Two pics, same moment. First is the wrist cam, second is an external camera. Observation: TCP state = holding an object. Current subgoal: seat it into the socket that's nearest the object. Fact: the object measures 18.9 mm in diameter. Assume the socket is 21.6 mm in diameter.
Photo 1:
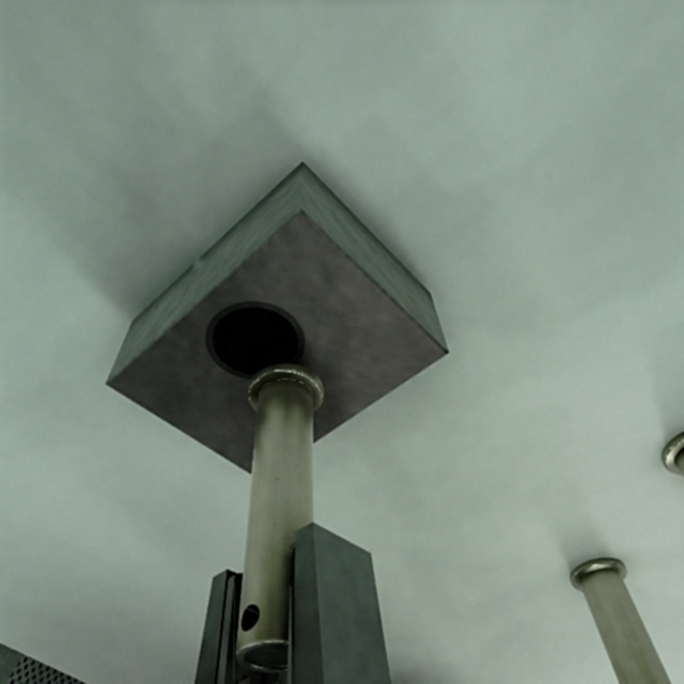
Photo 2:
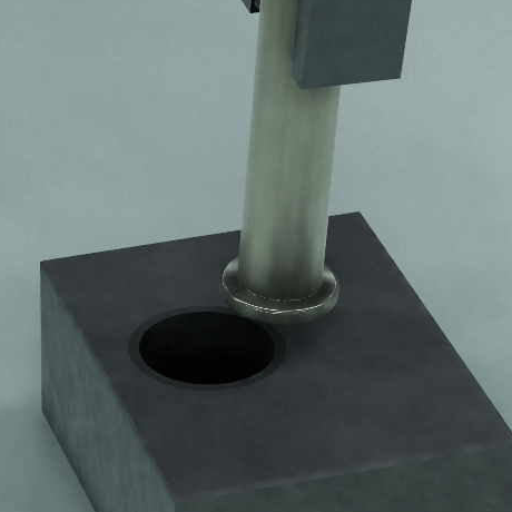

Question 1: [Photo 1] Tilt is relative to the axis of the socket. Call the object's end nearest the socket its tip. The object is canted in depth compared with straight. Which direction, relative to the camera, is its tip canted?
Toward the camera
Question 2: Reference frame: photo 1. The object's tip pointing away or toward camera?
toward
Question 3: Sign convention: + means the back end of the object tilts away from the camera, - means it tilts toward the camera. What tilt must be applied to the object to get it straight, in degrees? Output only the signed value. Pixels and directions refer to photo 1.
-3
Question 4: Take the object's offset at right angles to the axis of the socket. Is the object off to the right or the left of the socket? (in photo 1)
It's off to the right.
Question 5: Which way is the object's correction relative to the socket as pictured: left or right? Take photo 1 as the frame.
Left
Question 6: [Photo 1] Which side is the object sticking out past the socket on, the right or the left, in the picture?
right
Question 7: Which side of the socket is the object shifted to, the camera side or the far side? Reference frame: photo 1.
The far side, 7.8 mm.
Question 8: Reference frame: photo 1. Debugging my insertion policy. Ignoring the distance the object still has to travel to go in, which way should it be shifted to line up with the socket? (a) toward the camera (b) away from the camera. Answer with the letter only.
a
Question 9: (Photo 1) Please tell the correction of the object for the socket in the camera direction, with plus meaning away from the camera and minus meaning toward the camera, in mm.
-7.8 mm
